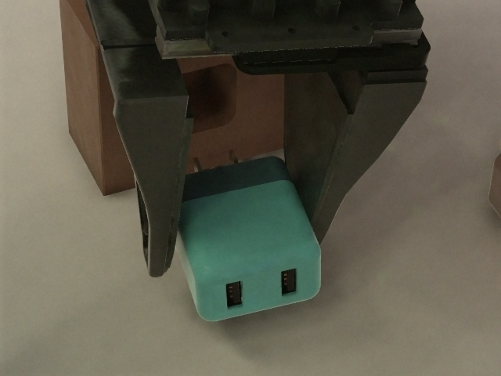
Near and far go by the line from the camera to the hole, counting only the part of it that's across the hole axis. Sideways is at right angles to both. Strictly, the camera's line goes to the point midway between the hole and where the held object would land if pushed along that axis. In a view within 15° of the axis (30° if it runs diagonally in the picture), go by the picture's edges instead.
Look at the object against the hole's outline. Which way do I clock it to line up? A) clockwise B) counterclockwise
A
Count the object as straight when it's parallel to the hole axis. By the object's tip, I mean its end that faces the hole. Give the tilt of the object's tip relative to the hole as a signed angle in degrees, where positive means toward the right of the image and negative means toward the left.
+8.9°
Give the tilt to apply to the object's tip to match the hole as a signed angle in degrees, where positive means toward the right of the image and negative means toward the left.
-8.9°
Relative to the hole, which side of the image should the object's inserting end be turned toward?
Left
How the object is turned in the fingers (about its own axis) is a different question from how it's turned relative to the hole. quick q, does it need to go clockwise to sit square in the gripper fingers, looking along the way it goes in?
yes
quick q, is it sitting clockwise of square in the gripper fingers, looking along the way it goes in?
no
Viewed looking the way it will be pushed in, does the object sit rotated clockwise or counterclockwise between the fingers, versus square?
counterclockwise
